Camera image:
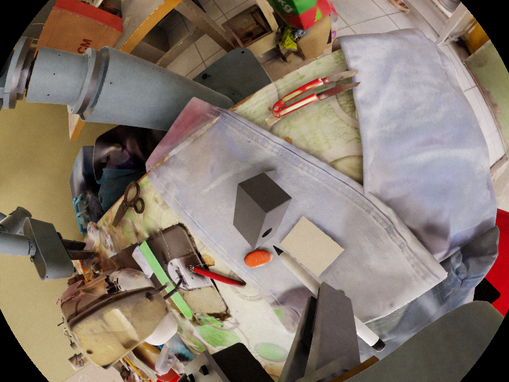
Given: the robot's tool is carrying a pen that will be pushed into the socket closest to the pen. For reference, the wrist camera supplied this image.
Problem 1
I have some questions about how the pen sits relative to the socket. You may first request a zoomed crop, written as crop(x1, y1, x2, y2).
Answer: crop(220, 180, 320, 280)
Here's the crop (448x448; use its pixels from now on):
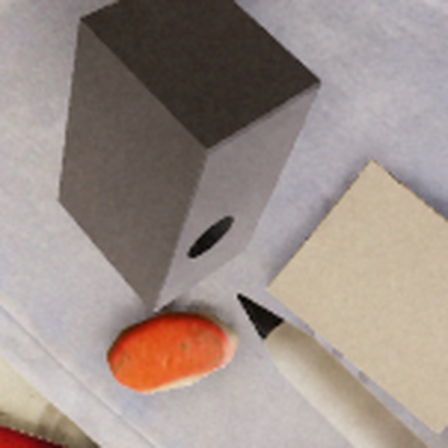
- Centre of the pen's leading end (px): [237, 293]
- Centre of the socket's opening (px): [211, 237]
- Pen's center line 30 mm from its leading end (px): [339, 395]
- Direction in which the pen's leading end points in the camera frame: [-0.61, -0.54, 0.58]
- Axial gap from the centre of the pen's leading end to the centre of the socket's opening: 12.7 mm
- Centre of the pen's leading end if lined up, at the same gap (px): [251, 281]
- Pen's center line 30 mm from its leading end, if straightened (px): [337, 400]
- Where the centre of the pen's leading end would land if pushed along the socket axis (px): [196, 249]
